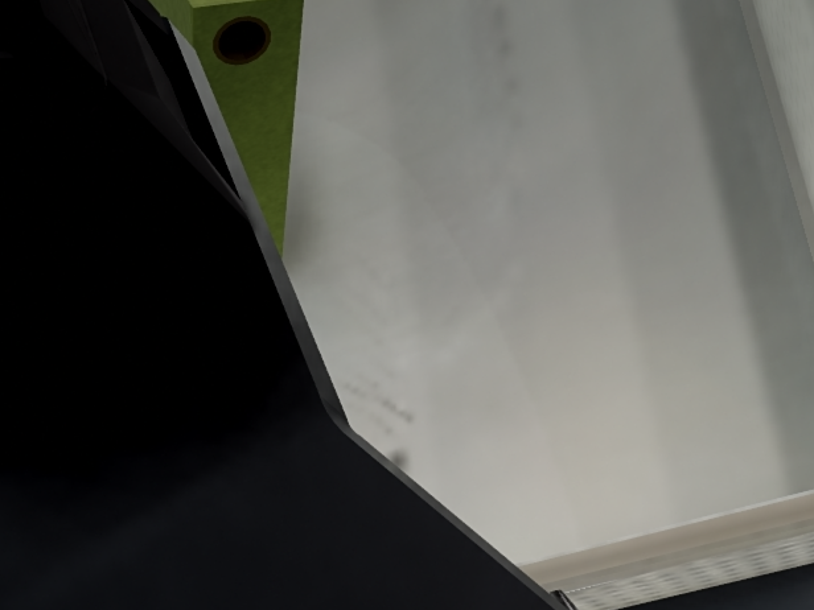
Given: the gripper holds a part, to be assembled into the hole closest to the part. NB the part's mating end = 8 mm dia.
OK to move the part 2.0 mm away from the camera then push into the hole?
Not yet. That move goes the wrong way. Shift the part 2.0 mm toward the camera. Then push it straight in.
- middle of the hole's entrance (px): (242, 41)
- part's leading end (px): (554, 590)
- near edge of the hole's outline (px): (232, 24)
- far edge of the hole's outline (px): (251, 57)
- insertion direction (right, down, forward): [-0.49, -0.80, 0.34]
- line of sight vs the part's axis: 73.2°
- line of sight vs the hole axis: 45.1°
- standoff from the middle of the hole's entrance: 120.3 mm
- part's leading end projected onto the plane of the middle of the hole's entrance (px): (247, 47)
